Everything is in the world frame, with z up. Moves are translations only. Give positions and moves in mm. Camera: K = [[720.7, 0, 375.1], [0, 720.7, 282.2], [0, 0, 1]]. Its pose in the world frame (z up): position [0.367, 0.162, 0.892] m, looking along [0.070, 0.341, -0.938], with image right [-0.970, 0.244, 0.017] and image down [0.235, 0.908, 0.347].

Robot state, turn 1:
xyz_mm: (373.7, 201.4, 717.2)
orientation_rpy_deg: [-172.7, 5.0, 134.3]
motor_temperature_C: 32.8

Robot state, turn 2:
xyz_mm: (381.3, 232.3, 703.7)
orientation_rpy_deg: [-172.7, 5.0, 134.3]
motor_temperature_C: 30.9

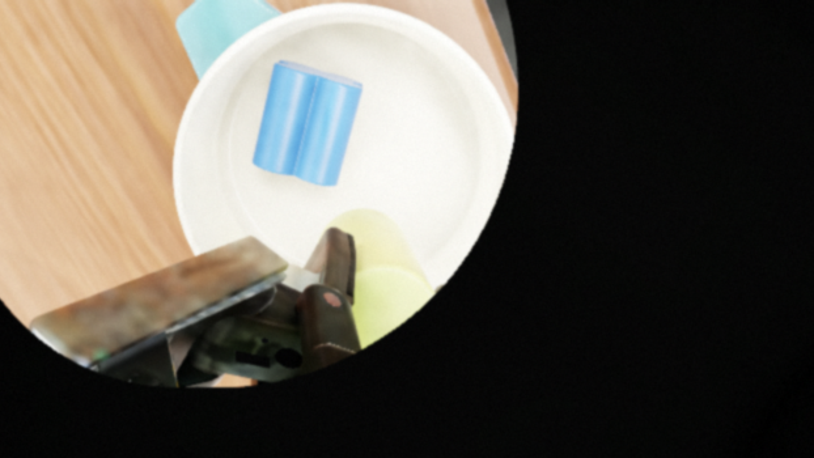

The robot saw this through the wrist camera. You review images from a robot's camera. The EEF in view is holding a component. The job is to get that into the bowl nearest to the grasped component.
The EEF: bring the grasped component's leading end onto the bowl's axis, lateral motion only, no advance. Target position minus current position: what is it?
(1.7, -15.3, 0.0)

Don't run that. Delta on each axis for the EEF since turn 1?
(7.6, 30.9, -13.5)
